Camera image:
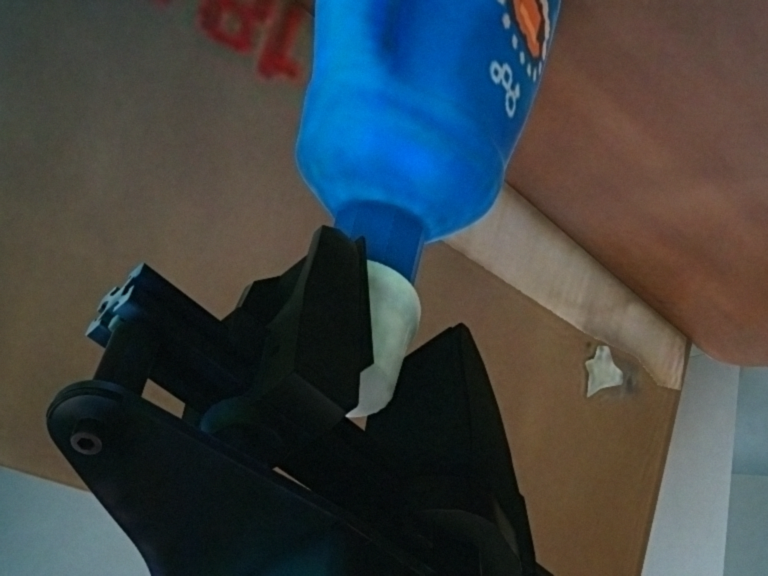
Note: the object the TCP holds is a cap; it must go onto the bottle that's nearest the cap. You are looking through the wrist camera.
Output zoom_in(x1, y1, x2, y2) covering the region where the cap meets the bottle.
zoom_in(290, 190, 470, 370)
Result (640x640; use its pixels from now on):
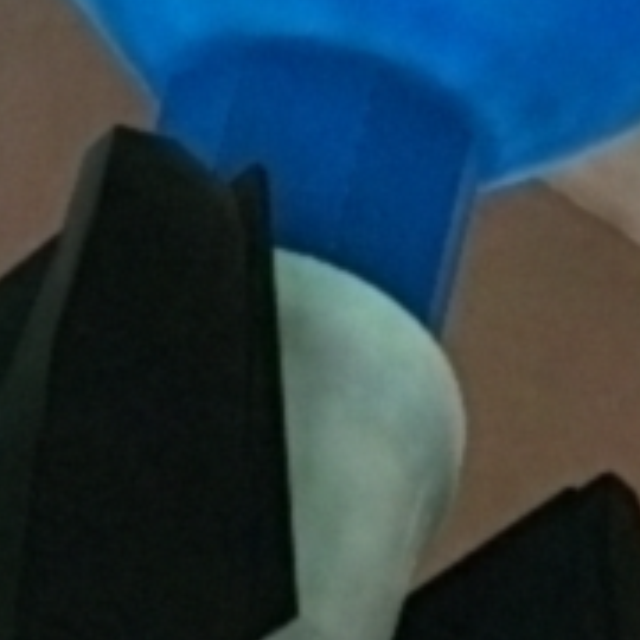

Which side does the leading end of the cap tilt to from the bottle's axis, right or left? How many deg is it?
Left, 1°

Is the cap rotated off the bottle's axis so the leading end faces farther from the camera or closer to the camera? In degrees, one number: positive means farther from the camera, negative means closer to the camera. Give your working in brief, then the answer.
If it were straight, the cap would be seen about 70° from end-on
It's seen about 46° from end-on
Its tail end leans 70 - 46 = 24° closer to the camera, so its leading end points farther from the camera
=> 24
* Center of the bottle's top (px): [278, 313]
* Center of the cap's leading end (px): [254, 395]
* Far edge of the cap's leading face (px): [219, 533]
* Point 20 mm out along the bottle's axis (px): [196, 621]
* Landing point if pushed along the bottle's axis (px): [277, 310]
